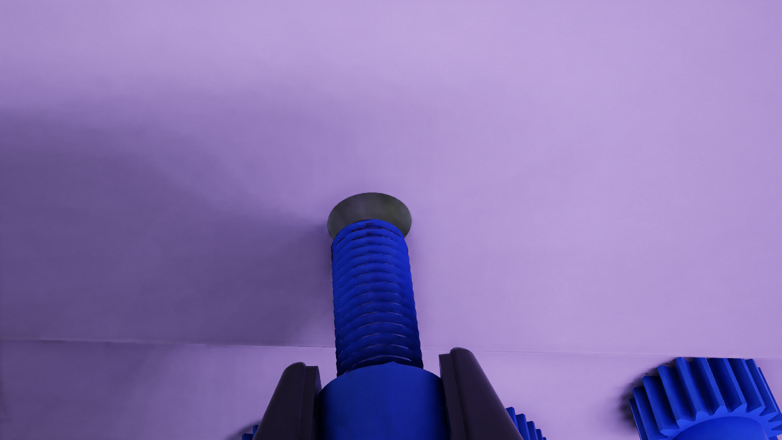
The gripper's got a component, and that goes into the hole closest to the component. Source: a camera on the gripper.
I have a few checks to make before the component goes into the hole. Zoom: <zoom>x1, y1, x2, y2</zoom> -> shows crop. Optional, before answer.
<zoom>210, 60, 590, 440</zoom>
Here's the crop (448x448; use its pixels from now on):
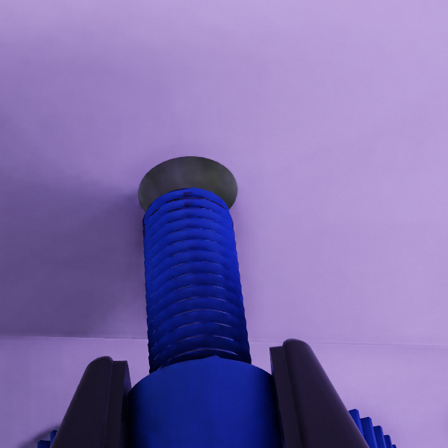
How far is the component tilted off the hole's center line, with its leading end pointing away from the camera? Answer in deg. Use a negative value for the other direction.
1
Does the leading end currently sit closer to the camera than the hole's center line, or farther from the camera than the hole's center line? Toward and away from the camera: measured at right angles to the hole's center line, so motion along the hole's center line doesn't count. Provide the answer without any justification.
Farther
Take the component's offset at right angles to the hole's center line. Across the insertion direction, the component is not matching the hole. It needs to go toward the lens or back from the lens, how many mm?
Toward the lens, 1.9 mm.
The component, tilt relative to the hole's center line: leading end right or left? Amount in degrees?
0°
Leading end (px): x=187, y=220
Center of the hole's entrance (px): x=187, y=193
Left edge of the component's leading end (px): x=142, y=224
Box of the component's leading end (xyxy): [142, 187, 232, 250]
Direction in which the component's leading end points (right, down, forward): [-0.08, -0.69, 0.72]
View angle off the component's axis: 46°
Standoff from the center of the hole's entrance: 1.5 mm
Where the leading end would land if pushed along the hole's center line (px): x=186, y=208
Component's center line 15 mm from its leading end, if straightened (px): x=198, y=352
